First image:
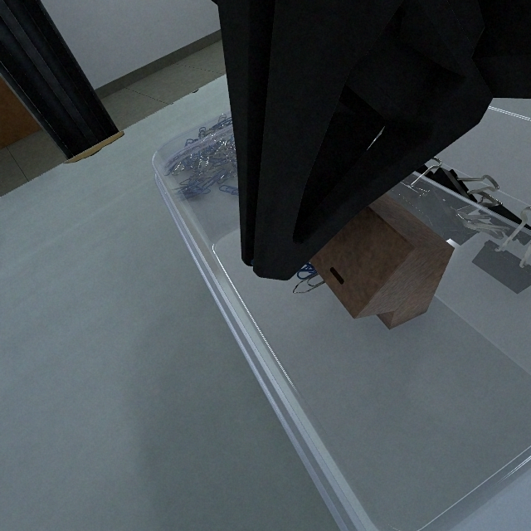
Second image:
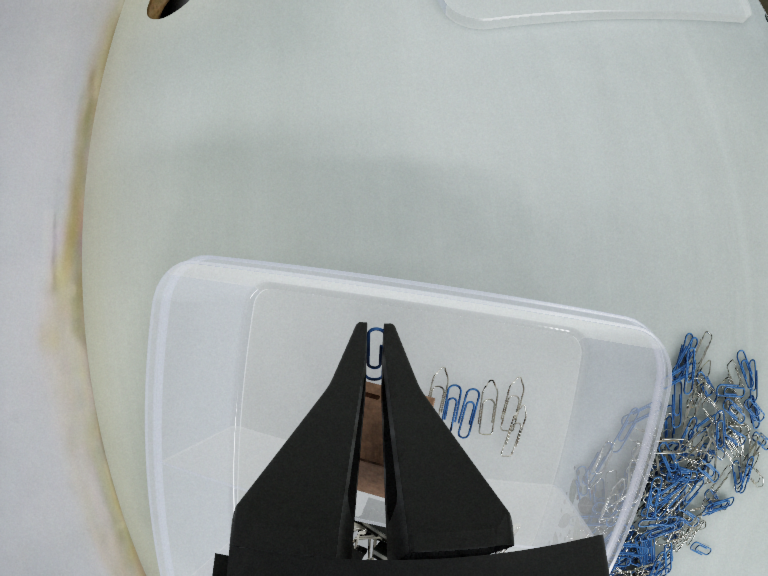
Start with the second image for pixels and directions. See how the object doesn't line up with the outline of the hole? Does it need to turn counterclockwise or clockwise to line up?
clockwise

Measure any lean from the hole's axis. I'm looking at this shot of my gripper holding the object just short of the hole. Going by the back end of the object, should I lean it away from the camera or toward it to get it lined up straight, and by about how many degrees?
Away from the camera, 4°

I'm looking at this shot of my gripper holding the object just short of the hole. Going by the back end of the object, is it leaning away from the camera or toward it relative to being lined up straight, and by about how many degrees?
Toward the camera, 4°

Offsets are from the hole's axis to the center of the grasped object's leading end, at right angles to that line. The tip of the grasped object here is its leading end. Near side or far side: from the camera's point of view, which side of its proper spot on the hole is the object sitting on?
Near side

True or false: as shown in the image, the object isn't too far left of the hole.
True

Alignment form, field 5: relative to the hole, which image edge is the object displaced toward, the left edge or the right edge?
Right edge
